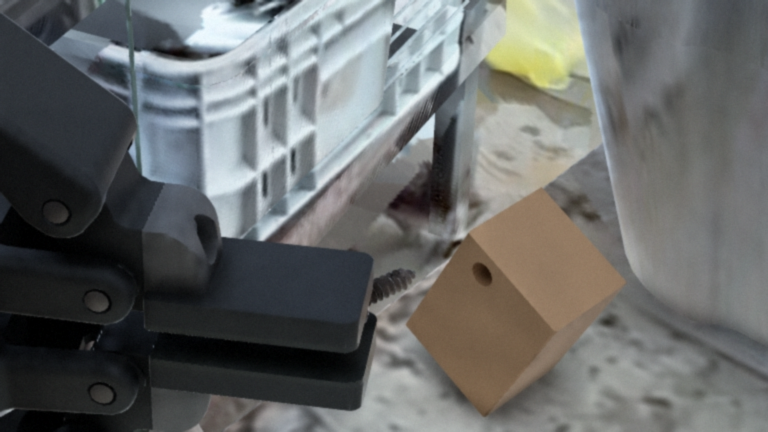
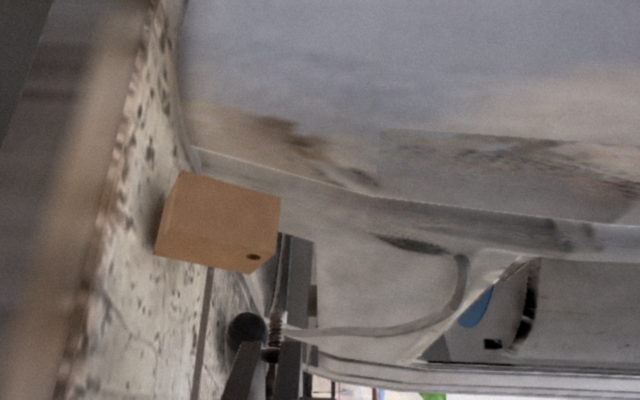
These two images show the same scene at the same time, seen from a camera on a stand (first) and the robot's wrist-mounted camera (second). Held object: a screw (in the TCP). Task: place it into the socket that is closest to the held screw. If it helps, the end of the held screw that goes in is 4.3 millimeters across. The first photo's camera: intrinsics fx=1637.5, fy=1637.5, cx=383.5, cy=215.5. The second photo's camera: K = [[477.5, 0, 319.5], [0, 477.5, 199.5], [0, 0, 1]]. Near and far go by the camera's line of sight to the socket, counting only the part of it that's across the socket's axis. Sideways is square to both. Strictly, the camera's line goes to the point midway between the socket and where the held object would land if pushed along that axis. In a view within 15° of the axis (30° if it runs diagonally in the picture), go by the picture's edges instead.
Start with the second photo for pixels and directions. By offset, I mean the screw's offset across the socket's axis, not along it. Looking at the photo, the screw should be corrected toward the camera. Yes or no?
No
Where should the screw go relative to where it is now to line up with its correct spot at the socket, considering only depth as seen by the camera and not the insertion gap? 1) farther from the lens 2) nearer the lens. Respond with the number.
1
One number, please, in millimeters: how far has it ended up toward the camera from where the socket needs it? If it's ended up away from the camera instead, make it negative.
+1.9 mm
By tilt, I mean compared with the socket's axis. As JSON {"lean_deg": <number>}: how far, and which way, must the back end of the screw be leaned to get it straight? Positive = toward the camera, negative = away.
{"lean_deg": -7.9}
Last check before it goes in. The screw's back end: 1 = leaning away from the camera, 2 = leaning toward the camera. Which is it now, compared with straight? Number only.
2
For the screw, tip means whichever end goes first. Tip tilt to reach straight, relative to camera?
7.9° toward the camera.
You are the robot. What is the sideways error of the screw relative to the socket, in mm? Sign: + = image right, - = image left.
+9.7 mm
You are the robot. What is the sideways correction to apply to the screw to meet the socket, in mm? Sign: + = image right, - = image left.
-9.7 mm
